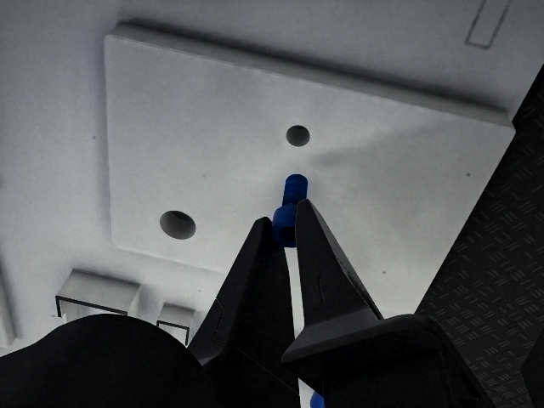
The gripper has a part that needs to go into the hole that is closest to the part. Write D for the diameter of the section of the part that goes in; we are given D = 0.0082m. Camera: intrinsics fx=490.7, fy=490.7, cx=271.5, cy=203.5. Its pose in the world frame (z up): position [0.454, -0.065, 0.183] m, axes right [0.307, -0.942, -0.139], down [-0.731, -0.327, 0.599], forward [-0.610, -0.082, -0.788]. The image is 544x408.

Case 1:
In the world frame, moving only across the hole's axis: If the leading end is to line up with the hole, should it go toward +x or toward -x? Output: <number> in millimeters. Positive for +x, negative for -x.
10
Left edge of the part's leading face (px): [285, 180]
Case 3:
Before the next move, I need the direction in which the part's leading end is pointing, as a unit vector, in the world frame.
[0.05, 0.04, -1.00]
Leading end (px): [296, 181]
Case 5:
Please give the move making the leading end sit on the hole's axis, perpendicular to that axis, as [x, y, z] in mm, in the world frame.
[10.2, 4.7, 0.0]
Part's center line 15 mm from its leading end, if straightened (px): [292, 206]
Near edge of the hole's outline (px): [299, 125]
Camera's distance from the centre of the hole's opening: 18.9 cm
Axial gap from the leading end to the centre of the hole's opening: 14 mm
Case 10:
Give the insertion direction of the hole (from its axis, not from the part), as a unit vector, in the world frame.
[0.00, 0.00, -1.00]
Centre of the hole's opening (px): [298, 136]
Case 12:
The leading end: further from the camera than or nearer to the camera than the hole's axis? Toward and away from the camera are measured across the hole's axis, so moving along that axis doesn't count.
Further
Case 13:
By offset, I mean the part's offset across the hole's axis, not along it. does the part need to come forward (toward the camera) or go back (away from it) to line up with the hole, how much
forward, 11 mm
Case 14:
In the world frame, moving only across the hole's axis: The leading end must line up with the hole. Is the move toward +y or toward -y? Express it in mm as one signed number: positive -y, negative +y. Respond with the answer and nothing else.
-5
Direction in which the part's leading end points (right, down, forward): [0.12, -0.65, 0.75]
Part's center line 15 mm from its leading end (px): [293, 208]
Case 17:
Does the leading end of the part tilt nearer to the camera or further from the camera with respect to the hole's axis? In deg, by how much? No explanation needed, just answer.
3 deg nearer
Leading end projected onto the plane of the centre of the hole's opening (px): [300, 161]
